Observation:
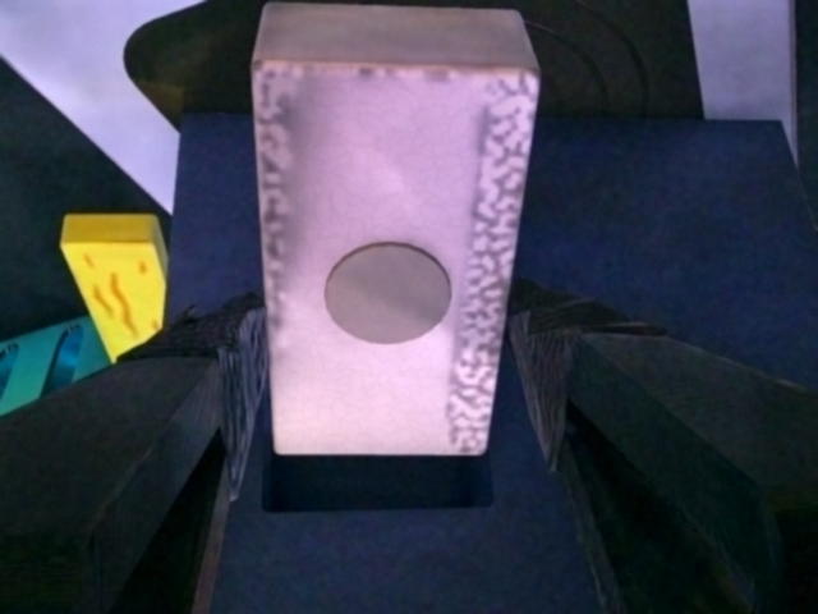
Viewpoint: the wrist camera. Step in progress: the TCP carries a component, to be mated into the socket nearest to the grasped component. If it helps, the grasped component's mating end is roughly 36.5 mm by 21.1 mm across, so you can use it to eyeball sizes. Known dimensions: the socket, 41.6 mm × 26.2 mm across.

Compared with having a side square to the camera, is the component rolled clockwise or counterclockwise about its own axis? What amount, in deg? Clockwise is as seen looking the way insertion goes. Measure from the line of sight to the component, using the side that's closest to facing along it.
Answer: Counterclockwise, 3°

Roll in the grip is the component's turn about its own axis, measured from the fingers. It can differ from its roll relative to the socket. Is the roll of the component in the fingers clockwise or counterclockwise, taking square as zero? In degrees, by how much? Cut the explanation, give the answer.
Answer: Clockwise, 1°

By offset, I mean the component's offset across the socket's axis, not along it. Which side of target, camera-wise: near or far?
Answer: Far.

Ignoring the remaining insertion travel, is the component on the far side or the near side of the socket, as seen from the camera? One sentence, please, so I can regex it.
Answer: It is on the far side.
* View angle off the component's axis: 45°

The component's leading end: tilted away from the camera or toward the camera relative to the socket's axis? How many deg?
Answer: Toward, 21°

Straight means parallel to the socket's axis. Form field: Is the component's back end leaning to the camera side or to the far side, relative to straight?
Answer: The back end leans 21° to the far side.
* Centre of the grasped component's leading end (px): (379, 413)
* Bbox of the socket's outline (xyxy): [261, 374, 494, 512]
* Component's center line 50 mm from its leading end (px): (389, 171)
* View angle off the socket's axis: 22°

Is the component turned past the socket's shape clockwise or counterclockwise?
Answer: clockwise

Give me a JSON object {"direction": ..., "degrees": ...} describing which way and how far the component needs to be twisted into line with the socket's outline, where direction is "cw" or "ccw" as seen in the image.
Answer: {"direction": "ccw", "degrees": 2}

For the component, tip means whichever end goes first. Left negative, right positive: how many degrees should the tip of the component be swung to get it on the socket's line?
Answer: -3°

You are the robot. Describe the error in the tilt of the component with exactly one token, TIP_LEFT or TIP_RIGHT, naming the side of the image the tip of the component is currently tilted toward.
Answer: TIP_RIGHT
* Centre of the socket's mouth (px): (377, 440)
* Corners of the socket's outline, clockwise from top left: (265, 377), (482, 374), (494, 506), (261, 512)
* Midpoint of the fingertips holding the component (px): (383, 301)
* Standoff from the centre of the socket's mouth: 6.5 mm
